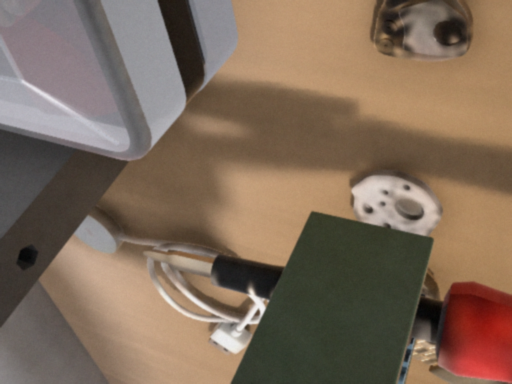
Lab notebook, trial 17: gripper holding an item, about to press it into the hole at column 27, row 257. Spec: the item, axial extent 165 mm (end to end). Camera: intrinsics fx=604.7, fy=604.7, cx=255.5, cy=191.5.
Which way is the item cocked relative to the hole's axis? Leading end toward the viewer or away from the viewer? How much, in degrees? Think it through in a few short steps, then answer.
If it were straight, the item would be seen about 54° from end-on
It's seen about 60° from end-on
Its back end leans 60 - 54 = 6° away from the viewer, so its leading end points toward the viewer
Answer: toward, 6 deg
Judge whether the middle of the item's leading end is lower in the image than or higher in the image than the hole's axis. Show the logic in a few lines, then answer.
Leading end at [144, 252], hole at [27, 257]
Gap along the axis ≈ 33.6 mm
Pushed straight in, it lands at [40, 221]
Its miss has a component of 38.3 px toward the top of the picture
Scale that way ≈ 4.07 px/mm
Offset = 38.3 / 4.07 = 9.4 mm
Answer: higher
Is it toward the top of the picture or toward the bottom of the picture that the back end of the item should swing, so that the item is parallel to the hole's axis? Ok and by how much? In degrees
down, 3 deg
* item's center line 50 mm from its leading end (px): [361, 303]
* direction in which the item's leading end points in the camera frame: [-0.92, -0.17, 0.36]
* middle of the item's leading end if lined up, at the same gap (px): [131, 292]
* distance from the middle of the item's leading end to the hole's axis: 9.4 mm
